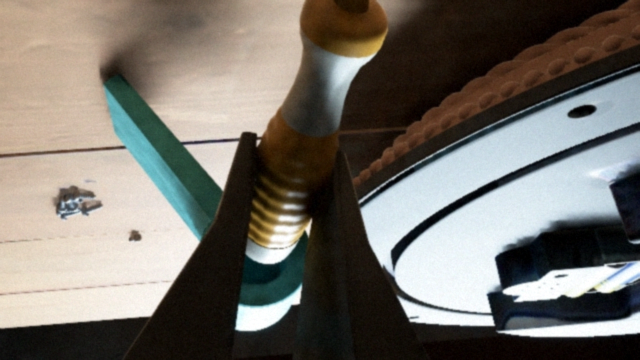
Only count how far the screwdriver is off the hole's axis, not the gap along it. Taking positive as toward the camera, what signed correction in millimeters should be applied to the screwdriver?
-1.3 mm
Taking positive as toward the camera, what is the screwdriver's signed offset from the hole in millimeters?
+1.3 mm
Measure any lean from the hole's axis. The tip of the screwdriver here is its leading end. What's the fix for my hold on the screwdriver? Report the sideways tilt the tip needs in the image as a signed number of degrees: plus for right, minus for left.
3°
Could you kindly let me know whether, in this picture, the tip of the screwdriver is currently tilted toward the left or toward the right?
The tip is tilted toward the left.
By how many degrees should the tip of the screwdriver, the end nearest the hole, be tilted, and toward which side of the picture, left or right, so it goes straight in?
3° to the right
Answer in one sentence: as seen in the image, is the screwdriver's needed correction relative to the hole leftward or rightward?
Its needed correction is leftward.
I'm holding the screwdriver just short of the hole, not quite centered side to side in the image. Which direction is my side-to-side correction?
Leftward.
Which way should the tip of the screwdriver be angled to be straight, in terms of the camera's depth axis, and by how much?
Away from the camera, 20°
